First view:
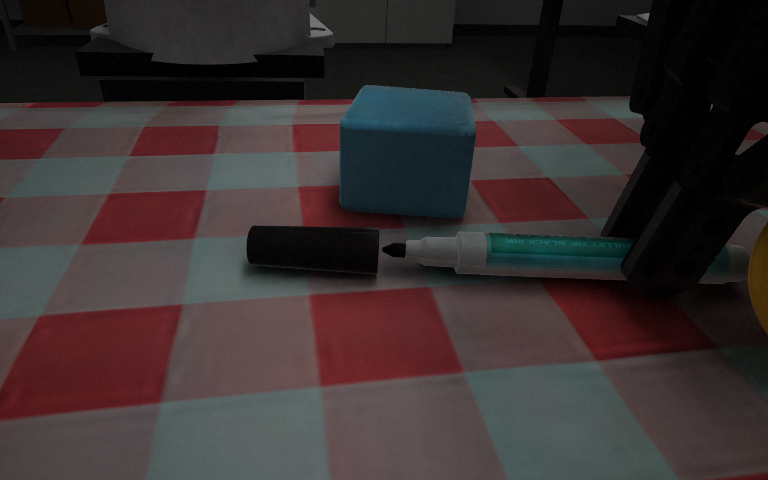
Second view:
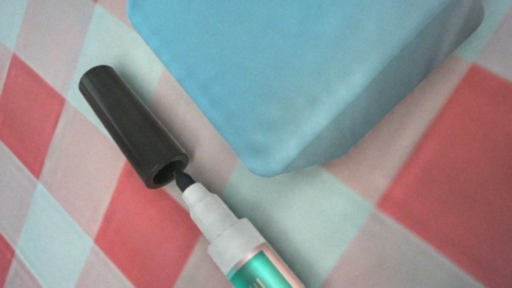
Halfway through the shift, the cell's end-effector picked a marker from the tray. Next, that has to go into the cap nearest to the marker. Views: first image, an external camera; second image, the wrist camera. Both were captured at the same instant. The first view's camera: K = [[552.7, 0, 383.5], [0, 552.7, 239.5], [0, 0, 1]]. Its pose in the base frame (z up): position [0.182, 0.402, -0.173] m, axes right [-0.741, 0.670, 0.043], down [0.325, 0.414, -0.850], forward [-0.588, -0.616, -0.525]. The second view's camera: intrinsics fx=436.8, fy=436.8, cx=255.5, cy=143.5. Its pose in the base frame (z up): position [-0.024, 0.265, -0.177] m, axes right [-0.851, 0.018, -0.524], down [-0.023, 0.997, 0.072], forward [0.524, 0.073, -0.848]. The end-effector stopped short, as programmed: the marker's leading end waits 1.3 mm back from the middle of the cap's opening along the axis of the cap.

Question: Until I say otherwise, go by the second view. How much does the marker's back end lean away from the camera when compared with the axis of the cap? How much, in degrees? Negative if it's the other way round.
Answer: -1
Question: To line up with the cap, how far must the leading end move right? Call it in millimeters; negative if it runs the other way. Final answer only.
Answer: -2
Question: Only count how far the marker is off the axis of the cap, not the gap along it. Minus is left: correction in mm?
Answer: -2 mm
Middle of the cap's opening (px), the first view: x=378, y=251
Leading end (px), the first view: x=382, y=249
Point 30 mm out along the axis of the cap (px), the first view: x=464, y=255
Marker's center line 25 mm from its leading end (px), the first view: x=452, y=252
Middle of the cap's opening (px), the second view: x=168, y=172
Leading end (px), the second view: x=175, y=170
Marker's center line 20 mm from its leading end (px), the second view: x=214, y=218
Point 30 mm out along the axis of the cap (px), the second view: x=226, y=246
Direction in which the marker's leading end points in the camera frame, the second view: [-0.64, -0.69, 0.34]
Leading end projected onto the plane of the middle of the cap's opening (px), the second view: x=173, y=167
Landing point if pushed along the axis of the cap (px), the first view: x=378, y=249
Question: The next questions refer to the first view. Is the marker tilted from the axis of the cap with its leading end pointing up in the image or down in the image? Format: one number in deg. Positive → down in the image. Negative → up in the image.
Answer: 1
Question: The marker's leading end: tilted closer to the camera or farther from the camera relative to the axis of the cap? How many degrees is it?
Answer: 1° closer
